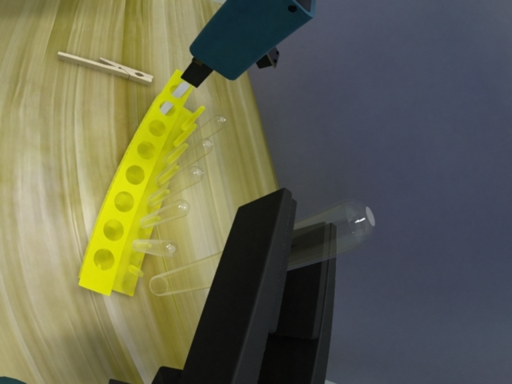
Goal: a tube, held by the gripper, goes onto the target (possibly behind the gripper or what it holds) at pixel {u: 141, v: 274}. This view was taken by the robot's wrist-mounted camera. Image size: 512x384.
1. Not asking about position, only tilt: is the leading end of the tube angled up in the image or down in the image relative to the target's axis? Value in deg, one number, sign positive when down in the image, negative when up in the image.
13
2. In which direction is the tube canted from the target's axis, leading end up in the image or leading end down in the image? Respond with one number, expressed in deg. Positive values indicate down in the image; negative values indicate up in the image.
13
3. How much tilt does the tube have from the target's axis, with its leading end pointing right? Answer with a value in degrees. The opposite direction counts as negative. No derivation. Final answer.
-5
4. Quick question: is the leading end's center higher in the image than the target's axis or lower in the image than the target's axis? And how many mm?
1.5 mm higher
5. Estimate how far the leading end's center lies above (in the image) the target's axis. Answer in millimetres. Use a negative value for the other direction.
1.5
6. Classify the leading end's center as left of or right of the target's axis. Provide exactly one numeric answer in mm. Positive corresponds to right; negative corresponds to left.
-4.4
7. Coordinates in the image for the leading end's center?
(158,285)
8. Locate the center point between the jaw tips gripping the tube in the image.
(288,218)
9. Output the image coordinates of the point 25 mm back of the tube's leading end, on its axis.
(172,282)
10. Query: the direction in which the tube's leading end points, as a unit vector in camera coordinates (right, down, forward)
[-0.67, 0.40, 0.62]
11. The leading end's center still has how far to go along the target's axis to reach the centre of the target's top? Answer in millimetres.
Hard to tell when looking along the axis: about 68 to 96 mm. A look from the side would help.
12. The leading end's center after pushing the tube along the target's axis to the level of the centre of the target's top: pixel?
(137,273)
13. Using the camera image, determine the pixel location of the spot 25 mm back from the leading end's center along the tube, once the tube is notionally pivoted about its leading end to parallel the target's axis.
(169,291)
